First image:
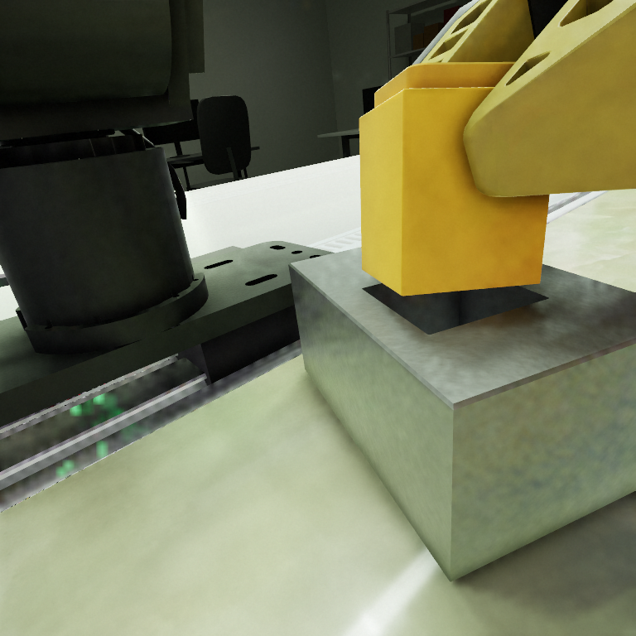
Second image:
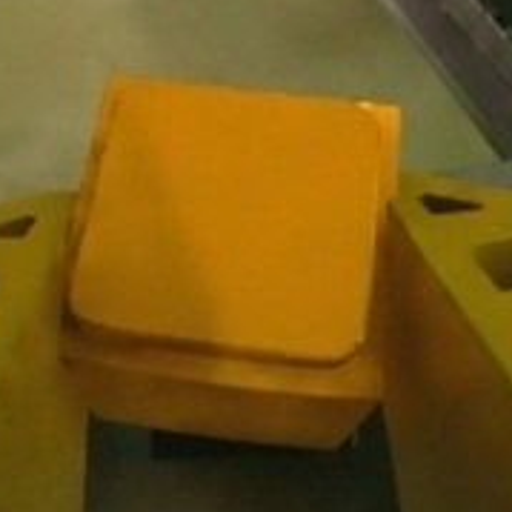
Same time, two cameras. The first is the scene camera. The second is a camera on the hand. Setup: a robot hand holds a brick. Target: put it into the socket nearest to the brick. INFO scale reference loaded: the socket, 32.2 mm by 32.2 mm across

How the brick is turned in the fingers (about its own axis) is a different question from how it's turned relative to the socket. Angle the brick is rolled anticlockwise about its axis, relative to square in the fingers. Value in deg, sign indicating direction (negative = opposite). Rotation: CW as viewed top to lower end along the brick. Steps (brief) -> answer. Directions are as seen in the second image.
Across its lower end, its midline runs from (119, 310) to (348, 339)
Square in the fingers, that would run from (116, 331) to (348, 318)
So it's rolled about 11° clockwise
So: -11
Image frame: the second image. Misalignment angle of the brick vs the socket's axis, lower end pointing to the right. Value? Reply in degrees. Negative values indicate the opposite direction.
-4
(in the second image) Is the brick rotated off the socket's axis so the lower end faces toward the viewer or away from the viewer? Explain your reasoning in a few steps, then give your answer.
If it were straight, the brick would be seen about 22° from end-on
It's seen about 15° from end-on
Its top leans 22 - 15 = 7° toward the viewer, so its lower end points away from the viewer
So: Away
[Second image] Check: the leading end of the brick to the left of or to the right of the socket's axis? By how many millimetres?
1.1 mm right
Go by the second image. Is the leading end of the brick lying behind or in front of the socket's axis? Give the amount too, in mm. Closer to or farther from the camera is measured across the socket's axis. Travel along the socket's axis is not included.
1.3 mm behind
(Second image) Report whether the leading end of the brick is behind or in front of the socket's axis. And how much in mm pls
1.3 mm behind
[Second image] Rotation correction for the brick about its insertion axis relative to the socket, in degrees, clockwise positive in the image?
-10
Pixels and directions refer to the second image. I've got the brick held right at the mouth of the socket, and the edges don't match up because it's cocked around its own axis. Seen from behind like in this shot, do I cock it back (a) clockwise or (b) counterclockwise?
b
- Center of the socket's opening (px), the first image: (447, 292)
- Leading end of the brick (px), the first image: (440, 275)
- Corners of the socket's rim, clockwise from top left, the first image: (361, 288), (460, 263), (550, 298), (428, 335)
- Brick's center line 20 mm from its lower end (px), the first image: (443, 191)
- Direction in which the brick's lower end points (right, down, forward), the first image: [0.05, 0.95, 0.29]
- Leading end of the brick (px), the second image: (233, 327)
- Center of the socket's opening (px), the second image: (231, 349)
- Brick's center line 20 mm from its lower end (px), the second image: (232, 284)
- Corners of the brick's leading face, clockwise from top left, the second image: (140, 210), (357, 235), (336, 450), (95, 417)
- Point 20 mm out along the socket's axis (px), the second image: (212, 294)
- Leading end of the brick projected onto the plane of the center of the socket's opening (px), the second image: (236, 339)
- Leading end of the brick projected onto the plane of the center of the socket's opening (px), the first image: (440, 293)
